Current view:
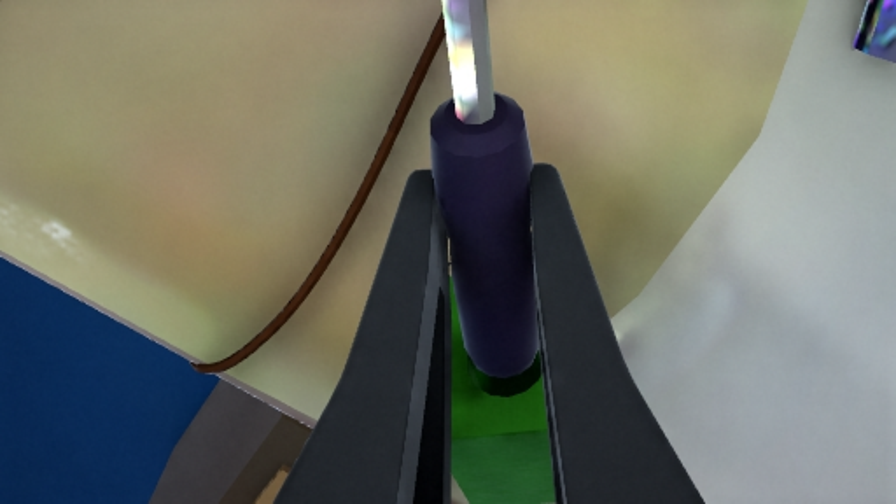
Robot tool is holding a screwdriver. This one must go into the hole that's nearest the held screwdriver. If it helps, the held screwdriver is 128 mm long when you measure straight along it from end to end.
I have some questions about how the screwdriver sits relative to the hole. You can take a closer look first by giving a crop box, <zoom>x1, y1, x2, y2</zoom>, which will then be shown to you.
<zoom>370, 140, 650, 420</zoom>
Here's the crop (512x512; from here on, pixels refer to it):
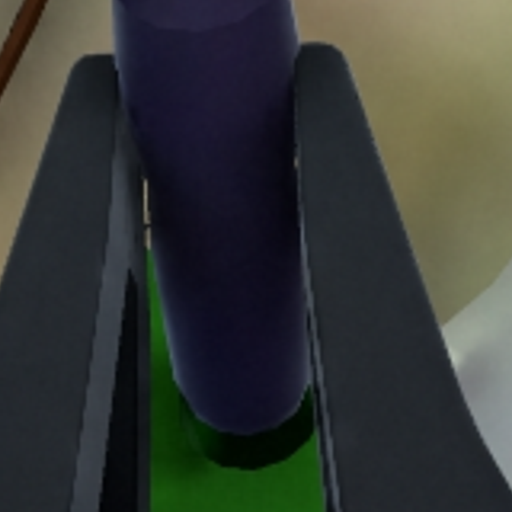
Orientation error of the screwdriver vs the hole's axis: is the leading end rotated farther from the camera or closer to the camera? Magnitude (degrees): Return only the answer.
closer, 4.0 degrees
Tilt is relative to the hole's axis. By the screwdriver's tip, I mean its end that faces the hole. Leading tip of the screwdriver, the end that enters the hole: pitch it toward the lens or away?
Away
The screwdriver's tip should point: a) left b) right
b
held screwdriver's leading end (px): (245, 387)
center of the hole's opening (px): (249, 400)
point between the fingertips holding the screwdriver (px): (211, 79)
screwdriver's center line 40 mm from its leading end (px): (213, 102)
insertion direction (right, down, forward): [0.20, 0.55, 0.81]
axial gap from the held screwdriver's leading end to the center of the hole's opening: 3 mm
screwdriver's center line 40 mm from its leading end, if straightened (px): (166, 145)
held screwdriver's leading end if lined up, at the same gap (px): (244, 385)
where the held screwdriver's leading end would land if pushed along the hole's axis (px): (250, 402)
